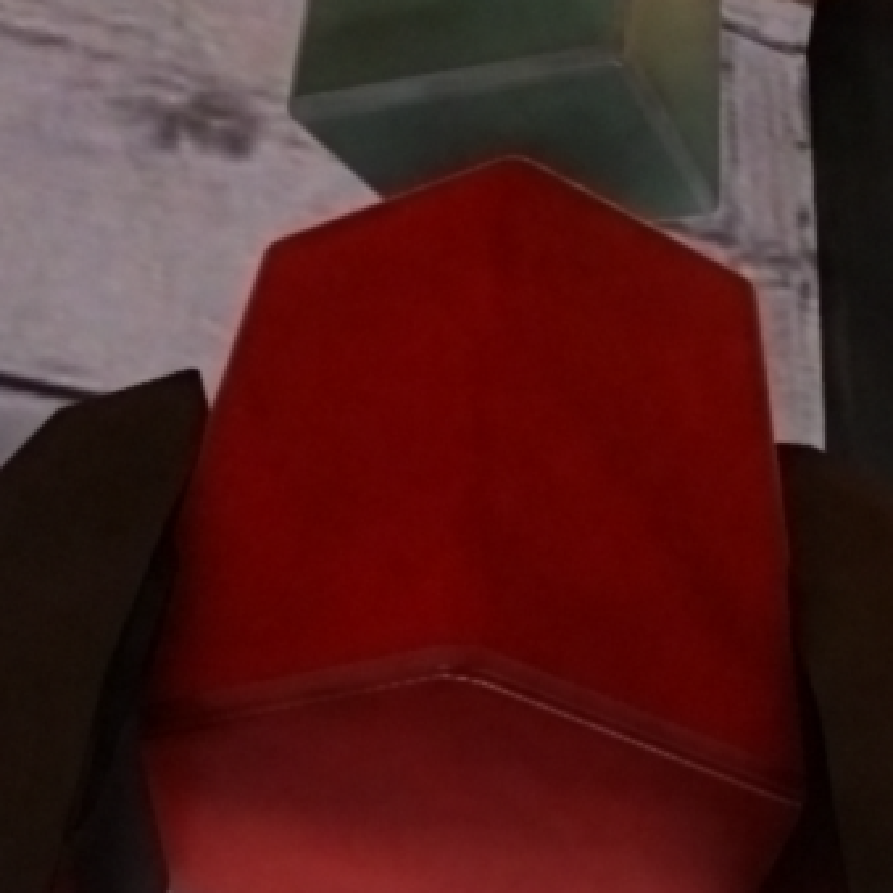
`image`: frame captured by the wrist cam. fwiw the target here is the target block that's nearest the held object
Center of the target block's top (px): x=513, y=172
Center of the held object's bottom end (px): x=501, y=354
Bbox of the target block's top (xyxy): [277, 55, 724, 255]
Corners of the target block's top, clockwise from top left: x=277, y=119, x=630, y=55, x=724, y=220, x=430, y=255
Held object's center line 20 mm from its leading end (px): x=489, y=565
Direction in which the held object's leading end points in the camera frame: [0.08, -0.65, 0.76]
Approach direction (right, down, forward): [0.07, -0.90, 0.42]
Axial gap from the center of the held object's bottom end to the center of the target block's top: 15.9 mm
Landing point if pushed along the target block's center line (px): x=510, y=181

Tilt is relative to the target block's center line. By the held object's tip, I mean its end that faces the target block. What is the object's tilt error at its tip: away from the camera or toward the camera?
The tip is off by 24° away from the camera.

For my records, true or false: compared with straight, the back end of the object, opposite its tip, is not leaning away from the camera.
True
